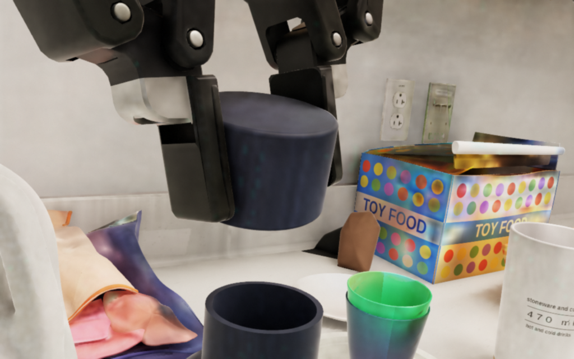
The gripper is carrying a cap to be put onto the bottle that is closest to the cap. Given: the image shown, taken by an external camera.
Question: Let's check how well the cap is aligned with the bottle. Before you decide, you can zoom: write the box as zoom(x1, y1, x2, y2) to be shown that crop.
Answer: zoom(80, 39, 400, 359)
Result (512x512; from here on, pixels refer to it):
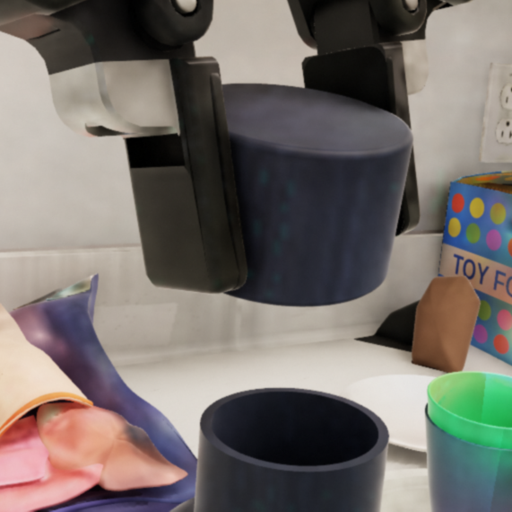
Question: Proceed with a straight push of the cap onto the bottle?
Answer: No. Swing the cap's top 2.8° left and 11.1° away from the camera, pivoting on its lower end. Move the cap 0.0061 m right and 0.0054 m towards the camera. Then push it straight on.
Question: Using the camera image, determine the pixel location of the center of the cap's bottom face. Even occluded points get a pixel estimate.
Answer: (278, 255)
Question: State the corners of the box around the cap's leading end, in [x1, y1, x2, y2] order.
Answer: [166, 211, 387, 309]
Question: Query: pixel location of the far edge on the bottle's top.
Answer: (296, 387)
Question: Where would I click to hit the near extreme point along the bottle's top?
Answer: (293, 471)
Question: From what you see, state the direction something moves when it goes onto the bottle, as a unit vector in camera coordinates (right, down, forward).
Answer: [-0.09, 0.98, 0.20]
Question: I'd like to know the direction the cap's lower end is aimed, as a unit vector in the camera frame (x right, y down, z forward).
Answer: [-0.15, 0.91, 0.38]
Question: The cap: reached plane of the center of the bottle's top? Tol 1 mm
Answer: No
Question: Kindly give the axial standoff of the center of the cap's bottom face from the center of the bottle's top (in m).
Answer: 0.0319 m
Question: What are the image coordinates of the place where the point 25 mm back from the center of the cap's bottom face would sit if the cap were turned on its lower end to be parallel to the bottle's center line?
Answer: (289, 124)
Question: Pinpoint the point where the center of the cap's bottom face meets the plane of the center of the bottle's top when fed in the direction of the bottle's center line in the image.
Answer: (265, 410)
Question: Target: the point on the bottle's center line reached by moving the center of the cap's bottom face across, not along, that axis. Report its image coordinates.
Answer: (310, 264)
